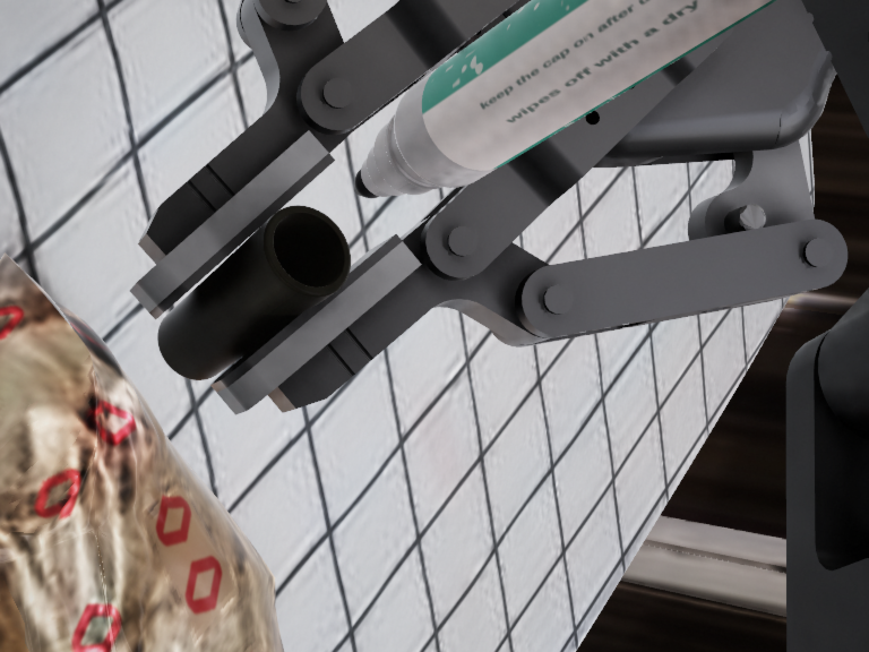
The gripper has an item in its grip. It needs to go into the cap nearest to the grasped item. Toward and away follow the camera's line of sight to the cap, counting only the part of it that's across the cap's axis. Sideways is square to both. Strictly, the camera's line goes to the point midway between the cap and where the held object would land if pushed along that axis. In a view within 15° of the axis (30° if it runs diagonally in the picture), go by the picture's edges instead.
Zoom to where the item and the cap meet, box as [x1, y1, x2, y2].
[140, 40, 480, 380]
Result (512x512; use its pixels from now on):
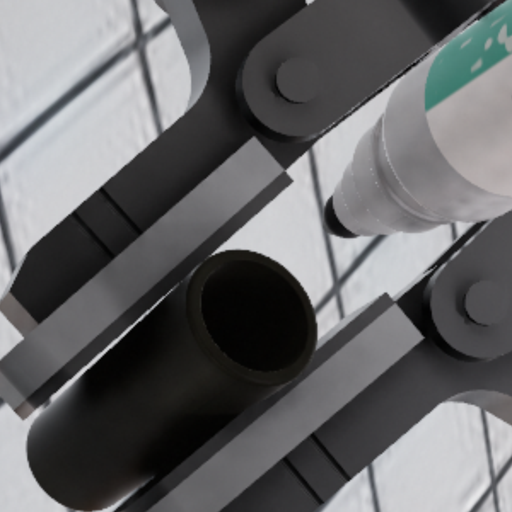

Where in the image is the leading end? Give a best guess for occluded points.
(328, 226)

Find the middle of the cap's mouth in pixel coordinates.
(255, 315)

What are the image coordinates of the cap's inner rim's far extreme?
(291, 285)

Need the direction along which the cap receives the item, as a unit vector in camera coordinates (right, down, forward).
[-0.52, 0.36, 0.77]

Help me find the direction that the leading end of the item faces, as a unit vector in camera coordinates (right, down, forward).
[-0.45, 0.23, 0.86]

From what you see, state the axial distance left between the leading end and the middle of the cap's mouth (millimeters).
27.1 mm

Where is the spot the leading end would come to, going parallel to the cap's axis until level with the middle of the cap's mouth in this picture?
(201, 331)

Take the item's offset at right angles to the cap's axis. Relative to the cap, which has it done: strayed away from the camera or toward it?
toward

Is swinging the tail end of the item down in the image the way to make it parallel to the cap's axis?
No

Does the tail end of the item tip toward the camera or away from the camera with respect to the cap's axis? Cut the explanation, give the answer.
Toward

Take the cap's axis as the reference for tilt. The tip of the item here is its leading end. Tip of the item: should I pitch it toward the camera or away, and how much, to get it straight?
Toward, 10°
